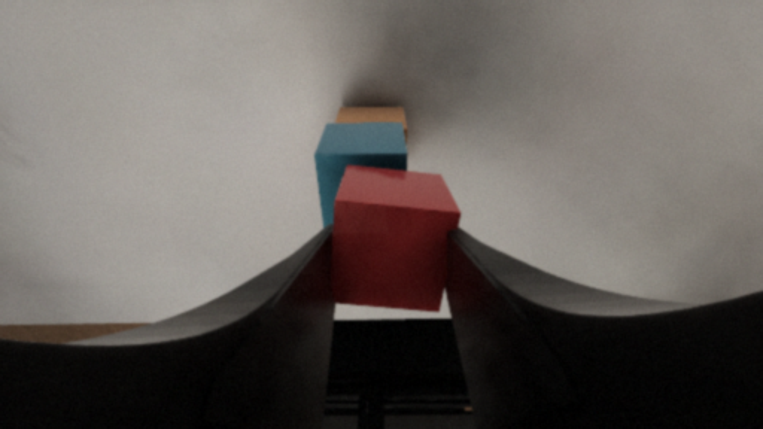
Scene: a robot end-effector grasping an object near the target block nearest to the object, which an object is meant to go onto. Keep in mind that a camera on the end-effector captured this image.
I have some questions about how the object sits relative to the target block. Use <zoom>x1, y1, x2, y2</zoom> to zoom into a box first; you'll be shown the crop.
<zoom>280, 110, 500, 330</zoom>
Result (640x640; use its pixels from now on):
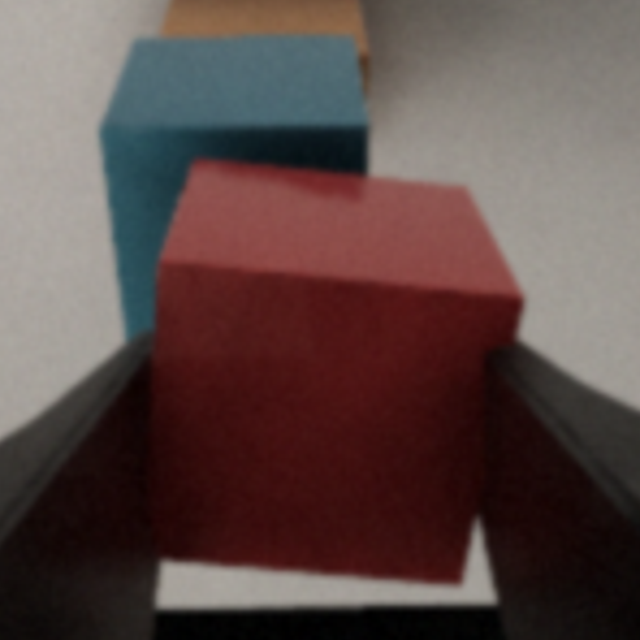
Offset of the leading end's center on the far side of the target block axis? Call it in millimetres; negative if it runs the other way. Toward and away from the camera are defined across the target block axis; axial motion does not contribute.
3.6
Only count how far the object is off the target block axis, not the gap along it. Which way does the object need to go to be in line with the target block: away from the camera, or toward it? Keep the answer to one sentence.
It needs to go toward the camera.
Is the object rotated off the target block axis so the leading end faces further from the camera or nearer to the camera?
Further
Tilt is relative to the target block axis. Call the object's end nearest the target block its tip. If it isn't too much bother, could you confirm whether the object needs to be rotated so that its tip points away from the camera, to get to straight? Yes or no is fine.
No
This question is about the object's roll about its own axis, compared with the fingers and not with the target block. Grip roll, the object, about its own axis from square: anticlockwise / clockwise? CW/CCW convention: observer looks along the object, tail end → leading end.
Clockwise
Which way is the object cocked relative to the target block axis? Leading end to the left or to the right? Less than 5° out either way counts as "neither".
neither
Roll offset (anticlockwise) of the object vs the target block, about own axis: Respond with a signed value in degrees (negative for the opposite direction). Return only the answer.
-6
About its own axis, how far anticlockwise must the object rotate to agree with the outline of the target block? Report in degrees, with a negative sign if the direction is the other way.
6
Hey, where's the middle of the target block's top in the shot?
[239, 244]
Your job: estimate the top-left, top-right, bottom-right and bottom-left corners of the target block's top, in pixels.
[96, 127], [371, 125], [362, 345], [124, 347]
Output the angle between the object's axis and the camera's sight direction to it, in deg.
24°
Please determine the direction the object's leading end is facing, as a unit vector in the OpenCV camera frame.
[0.00, -0.41, 0.91]
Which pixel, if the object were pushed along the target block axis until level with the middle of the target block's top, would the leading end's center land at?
[314, 265]
